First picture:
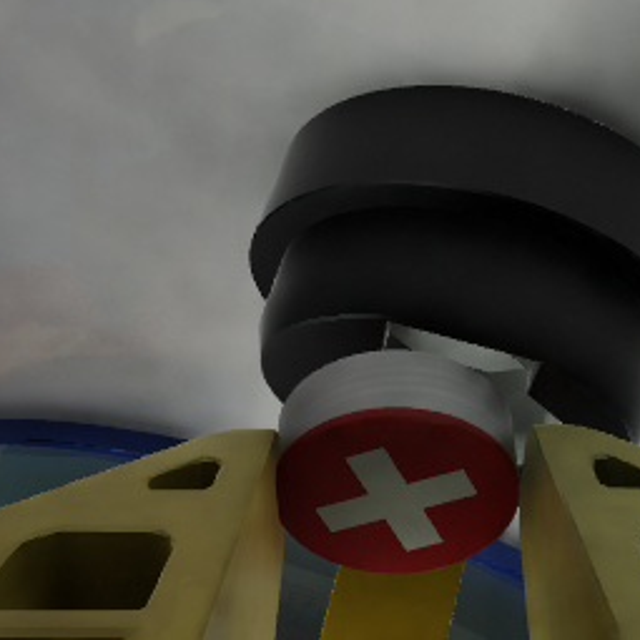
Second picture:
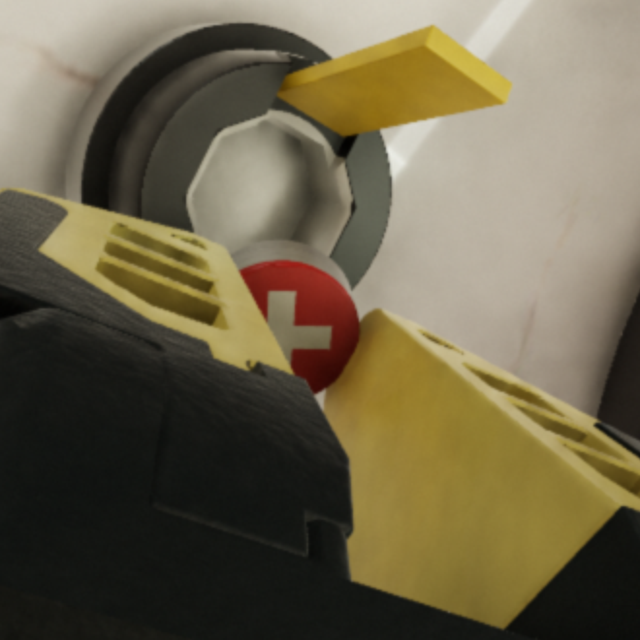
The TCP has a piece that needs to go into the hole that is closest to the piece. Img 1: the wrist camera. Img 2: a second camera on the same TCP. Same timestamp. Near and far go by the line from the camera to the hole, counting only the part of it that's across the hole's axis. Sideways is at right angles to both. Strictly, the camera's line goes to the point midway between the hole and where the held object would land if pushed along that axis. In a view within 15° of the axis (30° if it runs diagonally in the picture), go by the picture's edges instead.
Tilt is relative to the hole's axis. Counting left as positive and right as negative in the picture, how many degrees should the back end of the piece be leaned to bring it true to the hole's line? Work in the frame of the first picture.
12°

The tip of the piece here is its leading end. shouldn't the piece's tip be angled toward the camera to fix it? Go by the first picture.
yes

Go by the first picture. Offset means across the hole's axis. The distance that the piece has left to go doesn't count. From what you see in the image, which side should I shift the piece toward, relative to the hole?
The right

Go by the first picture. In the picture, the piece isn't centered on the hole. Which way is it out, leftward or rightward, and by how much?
Leftward, 4.0 mm

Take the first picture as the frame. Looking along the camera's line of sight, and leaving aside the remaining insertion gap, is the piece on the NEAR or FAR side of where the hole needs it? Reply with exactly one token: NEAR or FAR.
NEAR

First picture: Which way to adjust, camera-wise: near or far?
Far.

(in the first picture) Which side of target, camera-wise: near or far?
Near.
